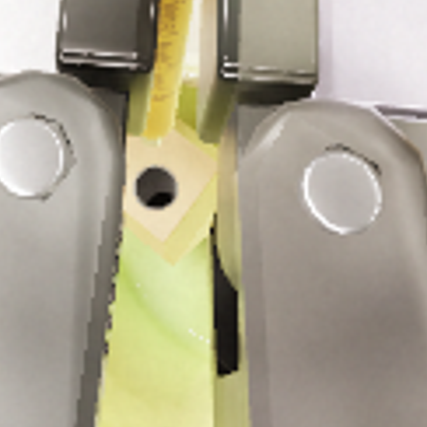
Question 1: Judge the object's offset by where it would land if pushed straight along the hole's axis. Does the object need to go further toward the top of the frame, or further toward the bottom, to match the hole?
Further toward the bottom
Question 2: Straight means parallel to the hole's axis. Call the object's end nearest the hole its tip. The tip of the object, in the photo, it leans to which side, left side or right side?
left
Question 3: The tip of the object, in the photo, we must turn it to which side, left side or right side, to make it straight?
right
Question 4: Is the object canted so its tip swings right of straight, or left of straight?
Left
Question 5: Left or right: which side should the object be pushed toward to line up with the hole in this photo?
left
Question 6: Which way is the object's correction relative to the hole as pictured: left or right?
Left
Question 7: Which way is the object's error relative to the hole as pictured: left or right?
Right
